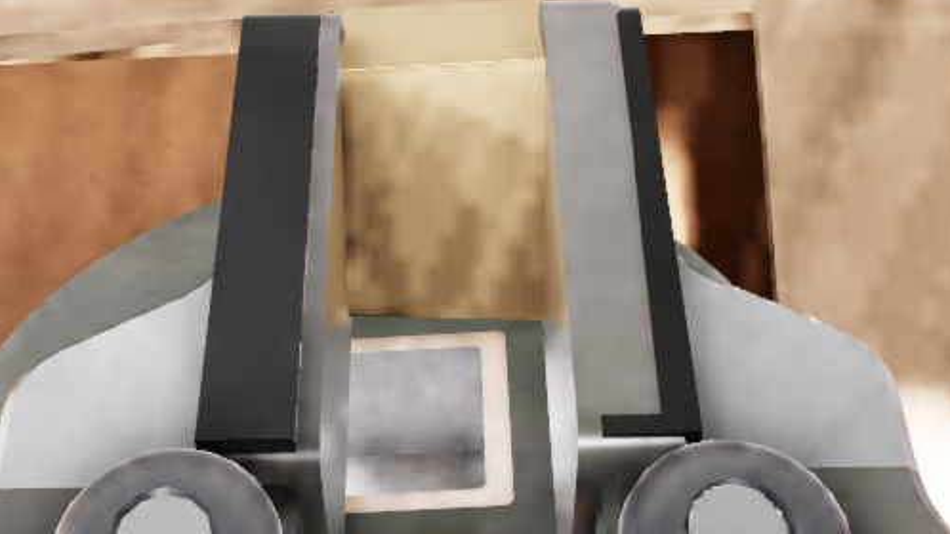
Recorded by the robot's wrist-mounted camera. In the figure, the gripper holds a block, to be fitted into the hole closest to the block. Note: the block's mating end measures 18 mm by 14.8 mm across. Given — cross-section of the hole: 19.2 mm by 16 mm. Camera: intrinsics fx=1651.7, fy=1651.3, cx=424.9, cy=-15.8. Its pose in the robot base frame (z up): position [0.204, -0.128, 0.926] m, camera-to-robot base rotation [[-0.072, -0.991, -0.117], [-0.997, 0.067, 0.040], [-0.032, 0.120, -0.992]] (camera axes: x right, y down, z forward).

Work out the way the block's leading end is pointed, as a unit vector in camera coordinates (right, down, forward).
[-0.01, 0.96, 0.29]
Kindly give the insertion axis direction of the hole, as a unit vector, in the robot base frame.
[-0.92, 0.00, -0.39]
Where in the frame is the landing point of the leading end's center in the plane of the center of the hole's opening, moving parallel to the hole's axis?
(460, 410)
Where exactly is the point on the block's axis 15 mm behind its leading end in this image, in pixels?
(450, 91)
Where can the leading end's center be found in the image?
(447, 274)
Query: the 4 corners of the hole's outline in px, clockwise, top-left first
(257, 358), (481, 345), (486, 488), (237, 501)
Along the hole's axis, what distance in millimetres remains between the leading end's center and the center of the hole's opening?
14.2 mm
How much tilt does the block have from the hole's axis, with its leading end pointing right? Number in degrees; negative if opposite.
-6
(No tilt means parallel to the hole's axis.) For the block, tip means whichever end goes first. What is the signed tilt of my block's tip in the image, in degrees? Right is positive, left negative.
-6°
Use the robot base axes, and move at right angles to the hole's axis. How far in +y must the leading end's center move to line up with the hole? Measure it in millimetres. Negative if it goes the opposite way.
7.7
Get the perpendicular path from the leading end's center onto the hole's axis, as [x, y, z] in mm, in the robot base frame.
[-0.2, 7.7, 0.4]
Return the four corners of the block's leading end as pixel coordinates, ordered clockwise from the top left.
(338, 230), (557, 234), (569, 323), (324, 319)
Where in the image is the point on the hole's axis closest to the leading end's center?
(347, 284)
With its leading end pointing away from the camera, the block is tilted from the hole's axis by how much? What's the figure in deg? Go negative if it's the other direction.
-12
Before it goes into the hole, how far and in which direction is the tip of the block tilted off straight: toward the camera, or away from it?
12° toward the camera
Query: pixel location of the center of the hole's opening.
(365, 419)
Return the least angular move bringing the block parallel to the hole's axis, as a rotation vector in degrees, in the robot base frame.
[-2, -13, 5]
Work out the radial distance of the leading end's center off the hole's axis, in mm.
7.7
